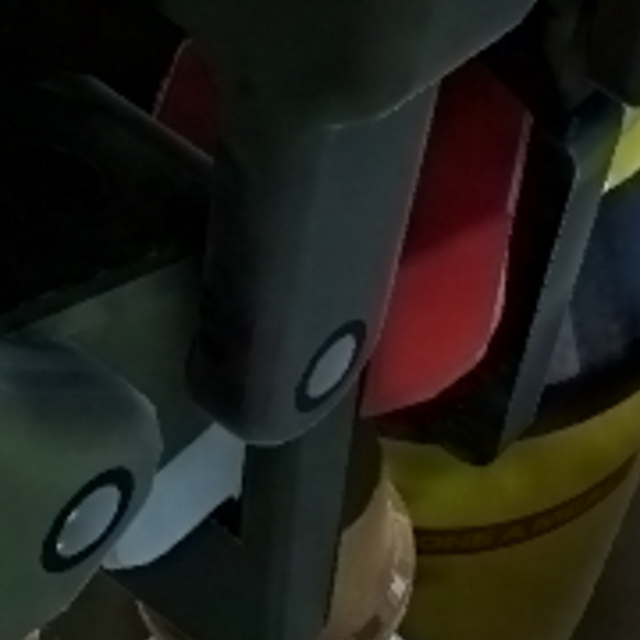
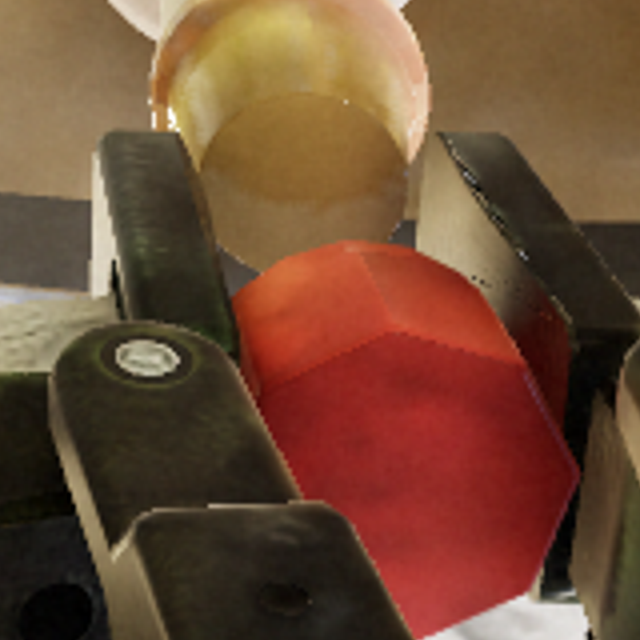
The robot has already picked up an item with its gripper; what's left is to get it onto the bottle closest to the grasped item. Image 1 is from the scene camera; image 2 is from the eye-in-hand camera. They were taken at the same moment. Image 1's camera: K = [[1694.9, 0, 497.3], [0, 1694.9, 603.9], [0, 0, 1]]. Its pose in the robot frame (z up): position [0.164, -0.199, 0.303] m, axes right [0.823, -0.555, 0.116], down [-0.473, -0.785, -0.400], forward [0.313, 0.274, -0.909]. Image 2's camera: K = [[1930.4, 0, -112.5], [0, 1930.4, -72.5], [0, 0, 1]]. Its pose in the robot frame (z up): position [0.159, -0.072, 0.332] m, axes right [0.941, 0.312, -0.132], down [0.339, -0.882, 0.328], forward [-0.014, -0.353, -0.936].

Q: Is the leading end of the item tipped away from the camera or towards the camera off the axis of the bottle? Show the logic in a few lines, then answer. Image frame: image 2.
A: Leading end at (353, 386)
10 mm back along its center line: (385, 456)
If it were straight, that would be at (367, 465)
The difference has a component of 6.3 px towards the camera
At about 12.3 px/mm, that's 6.3 / 12.3 = 0.5 mm
Its back end leans asin(0.5 / 10) = 3° that way, so its leading end points away from the camera
=> Away
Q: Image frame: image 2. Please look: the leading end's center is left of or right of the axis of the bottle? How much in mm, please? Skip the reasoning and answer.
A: Right, 1.5 mm
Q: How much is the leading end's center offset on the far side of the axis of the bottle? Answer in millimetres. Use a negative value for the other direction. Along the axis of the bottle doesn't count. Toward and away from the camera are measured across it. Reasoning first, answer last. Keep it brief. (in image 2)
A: Image 2: leading end at (353, 386), bottle at (302, 188)
Image 1: leading end at (332, 284), bottle at (273, 454)
Let g be the gap along the axis, d the offset away from image 2's camera, and s the offset to the right in image 2
s ≈ 1.5 mm
In image 2 it looks 15.0 mm out along the axis: 0.45 g + 0.89 d - 0.01 s = 15.0
In image 1 it looks 11.7 mm out along the axis: 0.48 g - 0.42 d + 0.77 s = 11.7
Solving: g = 25.5 mm, d = 4.0 mm
=> 4.0
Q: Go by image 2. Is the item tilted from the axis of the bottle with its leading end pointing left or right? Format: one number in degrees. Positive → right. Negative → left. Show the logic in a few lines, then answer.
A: Leading end at (353, 386)
10 mm back along its center line: (385, 456)
If it were straight, that would be at (367, 465)
The difference has a component of 19.4 px right
At about 14.62 px/mm, that's 19.4 / 14.62 = 1.3 mm
Its back end leans asin(1.3 / 10) = 7° that way, so its leading end points left
=> -7
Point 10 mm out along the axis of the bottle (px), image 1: (272, 392)
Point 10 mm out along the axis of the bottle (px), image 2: (310, 244)
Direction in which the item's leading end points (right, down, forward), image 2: [0.01, -0.26, 0.97]
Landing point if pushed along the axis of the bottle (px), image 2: (326, 226)
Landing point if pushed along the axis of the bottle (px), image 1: (323, 460)
